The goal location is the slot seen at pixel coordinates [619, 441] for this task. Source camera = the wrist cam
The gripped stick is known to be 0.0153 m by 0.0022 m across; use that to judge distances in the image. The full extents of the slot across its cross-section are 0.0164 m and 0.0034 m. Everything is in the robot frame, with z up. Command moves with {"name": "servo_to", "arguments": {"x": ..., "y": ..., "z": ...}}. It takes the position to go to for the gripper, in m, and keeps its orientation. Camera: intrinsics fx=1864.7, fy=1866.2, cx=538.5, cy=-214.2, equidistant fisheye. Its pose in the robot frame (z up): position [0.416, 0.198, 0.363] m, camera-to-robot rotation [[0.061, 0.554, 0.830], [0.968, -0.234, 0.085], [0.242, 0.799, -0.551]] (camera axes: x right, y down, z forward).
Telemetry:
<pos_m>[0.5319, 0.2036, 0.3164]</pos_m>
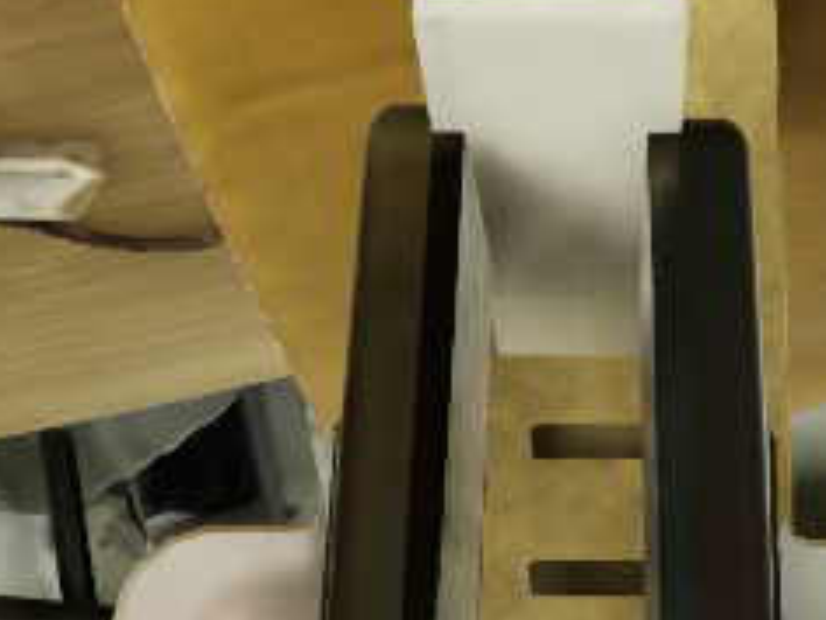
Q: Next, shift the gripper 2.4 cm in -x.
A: {"name": "servo_to", "arguments": {"x": 0.5079, "y": 0.2036, "z": 0.3164}}
